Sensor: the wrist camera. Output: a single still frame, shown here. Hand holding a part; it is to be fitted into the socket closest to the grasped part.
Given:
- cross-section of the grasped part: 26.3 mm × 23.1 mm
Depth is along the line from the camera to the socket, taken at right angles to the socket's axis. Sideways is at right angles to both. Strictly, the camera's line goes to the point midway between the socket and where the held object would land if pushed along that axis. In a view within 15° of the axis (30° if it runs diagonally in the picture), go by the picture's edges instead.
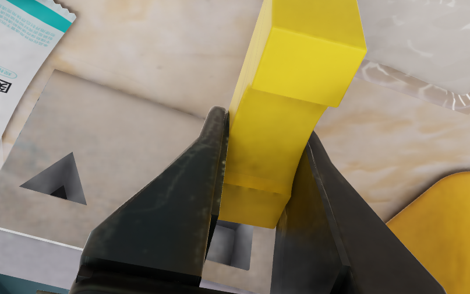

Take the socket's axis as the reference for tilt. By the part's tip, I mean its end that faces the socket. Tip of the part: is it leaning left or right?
Right.
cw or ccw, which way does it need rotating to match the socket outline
cw
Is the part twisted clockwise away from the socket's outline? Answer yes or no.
No
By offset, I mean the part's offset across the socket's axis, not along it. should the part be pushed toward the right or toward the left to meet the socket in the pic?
toward the right
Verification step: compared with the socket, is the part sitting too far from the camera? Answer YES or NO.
NO
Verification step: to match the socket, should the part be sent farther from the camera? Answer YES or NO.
YES
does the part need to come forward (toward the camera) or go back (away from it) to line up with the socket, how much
back, 3 mm
